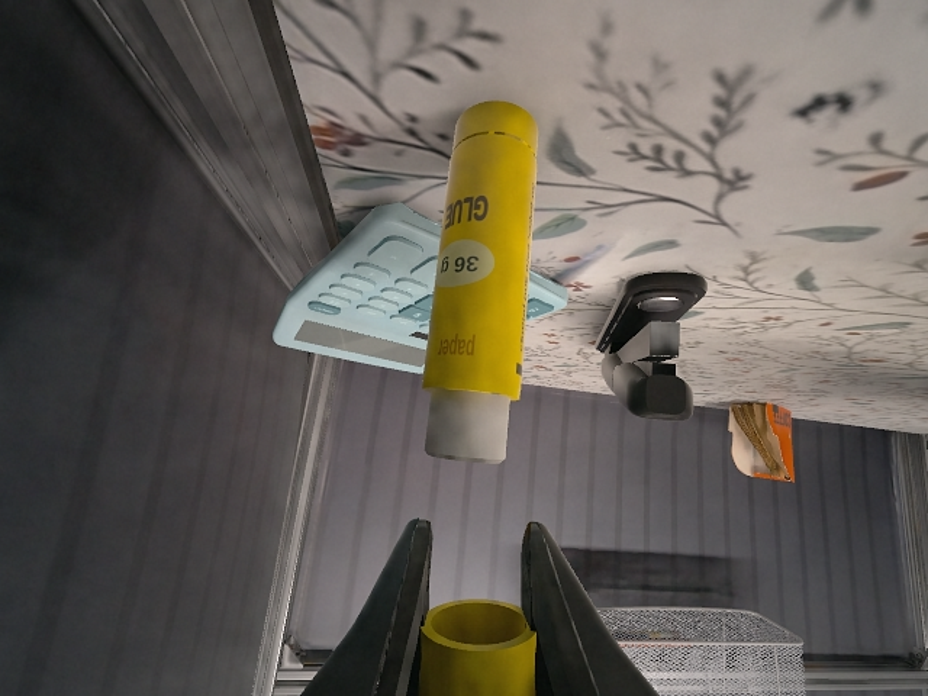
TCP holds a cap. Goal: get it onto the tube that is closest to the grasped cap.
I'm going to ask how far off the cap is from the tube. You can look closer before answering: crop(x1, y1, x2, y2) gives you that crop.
crop(290, 366, 620, 696)
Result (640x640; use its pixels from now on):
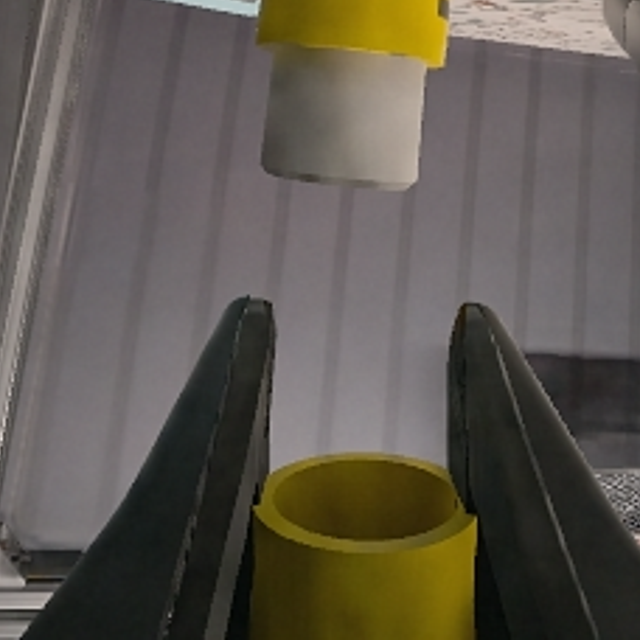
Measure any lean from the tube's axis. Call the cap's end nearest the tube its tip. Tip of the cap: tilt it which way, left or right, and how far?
6° to the right
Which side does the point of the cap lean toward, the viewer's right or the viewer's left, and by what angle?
The viewer's left, 6°
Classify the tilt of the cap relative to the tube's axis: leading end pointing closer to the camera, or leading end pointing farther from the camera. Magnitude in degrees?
Farther, 2°
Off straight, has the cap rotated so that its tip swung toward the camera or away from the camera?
Away from the camera
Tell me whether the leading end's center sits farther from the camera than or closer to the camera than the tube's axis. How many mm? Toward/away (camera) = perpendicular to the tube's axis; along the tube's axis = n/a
Unclear from this view: probably between 6 mm closer and 11 mm farther. I'd look again from closer, or from another side.
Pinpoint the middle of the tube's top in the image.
(337, 180)
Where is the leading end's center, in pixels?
(365, 495)
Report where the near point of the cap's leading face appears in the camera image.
(364, 553)
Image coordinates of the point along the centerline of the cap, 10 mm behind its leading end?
(366, 598)
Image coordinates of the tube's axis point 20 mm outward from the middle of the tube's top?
(320, 353)
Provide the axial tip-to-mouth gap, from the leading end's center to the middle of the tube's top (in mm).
34 mm
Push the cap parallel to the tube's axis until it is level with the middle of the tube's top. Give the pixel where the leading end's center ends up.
(391, 186)
